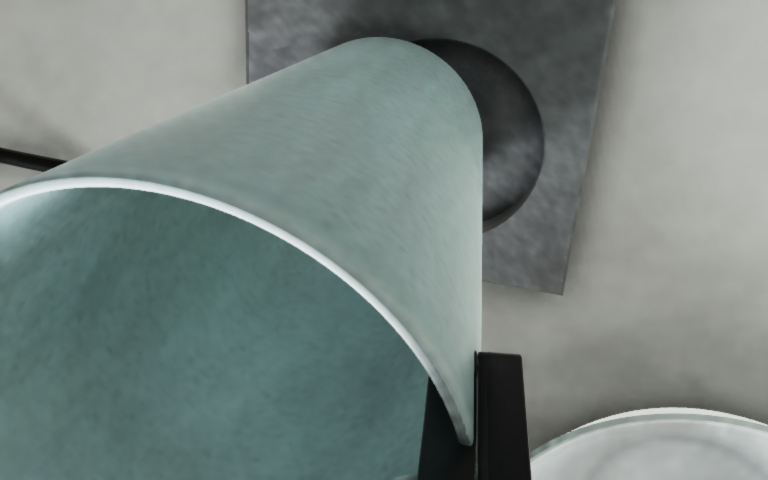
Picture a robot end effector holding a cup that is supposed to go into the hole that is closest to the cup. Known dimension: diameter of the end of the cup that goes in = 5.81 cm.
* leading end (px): [385, 132]
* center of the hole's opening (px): [438, 144]
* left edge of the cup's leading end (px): [294, 126]
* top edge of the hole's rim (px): [441, 38]
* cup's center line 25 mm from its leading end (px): [363, 167]
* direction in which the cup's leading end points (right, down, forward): [0.24, -0.48, 0.85]
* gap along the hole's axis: 3.7 mm
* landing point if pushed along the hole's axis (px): [389, 129]

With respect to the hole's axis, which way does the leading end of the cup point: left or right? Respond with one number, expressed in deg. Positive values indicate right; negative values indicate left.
-1

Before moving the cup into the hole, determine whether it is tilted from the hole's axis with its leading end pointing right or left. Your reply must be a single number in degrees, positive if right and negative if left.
-1

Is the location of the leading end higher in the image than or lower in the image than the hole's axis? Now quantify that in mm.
3.3 mm higher

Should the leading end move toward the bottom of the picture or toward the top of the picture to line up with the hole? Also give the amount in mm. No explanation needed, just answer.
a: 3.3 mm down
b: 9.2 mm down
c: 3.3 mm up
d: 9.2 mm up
a

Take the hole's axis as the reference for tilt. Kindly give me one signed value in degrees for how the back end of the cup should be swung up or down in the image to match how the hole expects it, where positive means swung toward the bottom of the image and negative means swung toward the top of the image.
-5°
